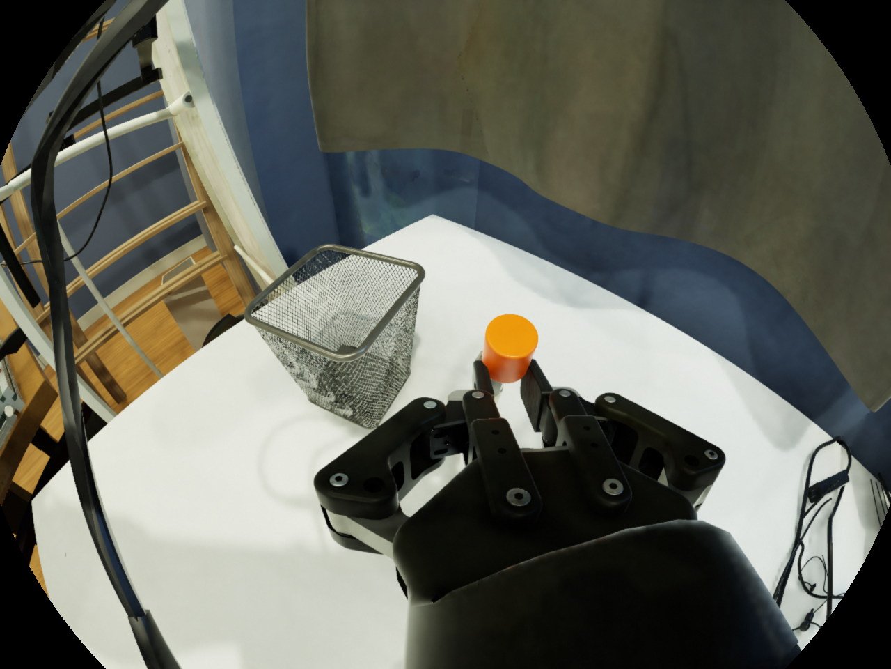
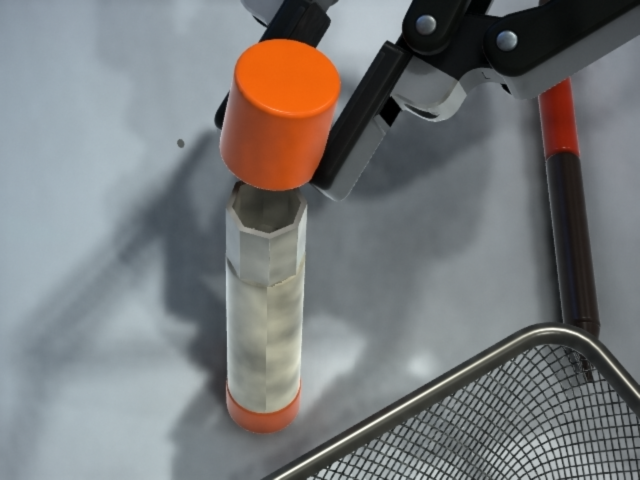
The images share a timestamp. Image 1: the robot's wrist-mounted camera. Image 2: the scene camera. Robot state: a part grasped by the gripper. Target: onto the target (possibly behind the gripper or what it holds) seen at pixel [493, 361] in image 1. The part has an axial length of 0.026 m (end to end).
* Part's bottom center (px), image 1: (504, 362)
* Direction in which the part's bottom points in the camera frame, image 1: [0.02, 0.55, 0.83]
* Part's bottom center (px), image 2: (270, 153)
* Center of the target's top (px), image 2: (266, 204)
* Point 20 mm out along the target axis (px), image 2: (267, 155)
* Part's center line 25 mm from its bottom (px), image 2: (287, 80)
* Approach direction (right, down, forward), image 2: [-0.03, 0.54, 0.84]
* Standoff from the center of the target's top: 8 mm
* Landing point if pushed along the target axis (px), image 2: (269, 173)
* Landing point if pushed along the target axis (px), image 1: (502, 372)
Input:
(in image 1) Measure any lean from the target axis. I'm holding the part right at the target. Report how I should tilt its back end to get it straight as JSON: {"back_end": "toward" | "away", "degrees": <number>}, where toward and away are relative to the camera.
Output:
{"back_end": "away", "degrees": 11}
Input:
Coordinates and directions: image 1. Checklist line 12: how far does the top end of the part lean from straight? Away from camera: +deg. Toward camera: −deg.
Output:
-11°
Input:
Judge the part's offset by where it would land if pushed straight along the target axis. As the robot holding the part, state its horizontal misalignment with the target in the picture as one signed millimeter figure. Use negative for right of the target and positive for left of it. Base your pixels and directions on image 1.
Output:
-6 mm
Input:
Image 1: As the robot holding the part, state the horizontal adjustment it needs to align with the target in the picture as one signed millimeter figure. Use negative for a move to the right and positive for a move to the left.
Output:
+6 mm
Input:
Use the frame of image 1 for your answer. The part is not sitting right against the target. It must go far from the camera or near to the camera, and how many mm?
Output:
Far from the camera, by 6 mm.
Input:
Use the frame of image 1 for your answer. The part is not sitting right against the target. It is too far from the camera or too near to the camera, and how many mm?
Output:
Too near to the camera, by 6 mm.
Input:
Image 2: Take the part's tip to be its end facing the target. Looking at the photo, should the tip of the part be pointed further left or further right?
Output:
It should be pointed further right.
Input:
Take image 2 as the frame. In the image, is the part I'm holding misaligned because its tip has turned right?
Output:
No
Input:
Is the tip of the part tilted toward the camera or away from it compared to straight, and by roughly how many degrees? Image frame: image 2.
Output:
Toward the camera, 7°
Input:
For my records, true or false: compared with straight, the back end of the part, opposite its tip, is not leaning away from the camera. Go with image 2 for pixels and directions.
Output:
False
